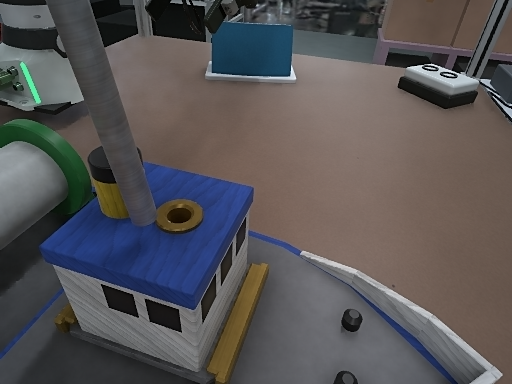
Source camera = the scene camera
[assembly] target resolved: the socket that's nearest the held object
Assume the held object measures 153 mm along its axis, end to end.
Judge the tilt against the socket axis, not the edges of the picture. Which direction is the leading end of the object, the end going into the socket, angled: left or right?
right

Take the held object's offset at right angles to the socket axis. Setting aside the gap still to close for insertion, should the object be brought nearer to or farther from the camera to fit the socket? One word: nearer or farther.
farther

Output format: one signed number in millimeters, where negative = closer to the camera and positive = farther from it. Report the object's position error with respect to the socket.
-9

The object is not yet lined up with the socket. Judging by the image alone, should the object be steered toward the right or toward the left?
Toward the right

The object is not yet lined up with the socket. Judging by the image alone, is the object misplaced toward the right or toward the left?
Toward the left
